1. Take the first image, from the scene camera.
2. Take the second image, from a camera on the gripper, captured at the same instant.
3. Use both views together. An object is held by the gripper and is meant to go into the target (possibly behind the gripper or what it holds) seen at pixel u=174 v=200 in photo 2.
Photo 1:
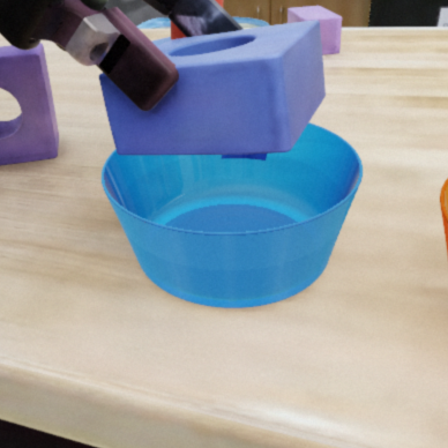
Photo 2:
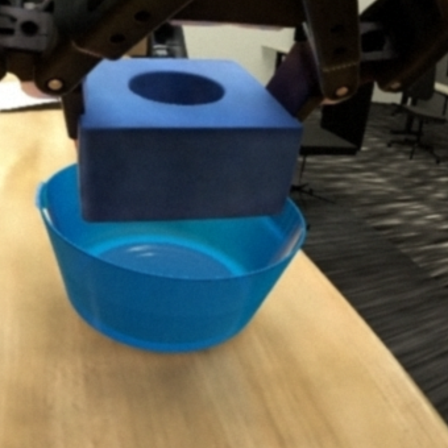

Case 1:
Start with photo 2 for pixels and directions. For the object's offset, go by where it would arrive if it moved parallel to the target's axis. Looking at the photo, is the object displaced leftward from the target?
Yes
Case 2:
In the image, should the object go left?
No
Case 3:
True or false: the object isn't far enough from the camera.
True
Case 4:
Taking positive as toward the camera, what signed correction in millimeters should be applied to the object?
-3.0 mm
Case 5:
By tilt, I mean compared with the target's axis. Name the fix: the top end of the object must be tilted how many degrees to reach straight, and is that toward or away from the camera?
8.7 degrees away from the camera
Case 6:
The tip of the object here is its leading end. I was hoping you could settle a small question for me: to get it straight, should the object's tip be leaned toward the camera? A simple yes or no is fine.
Yes
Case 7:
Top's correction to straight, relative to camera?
8.7° away from the camera.
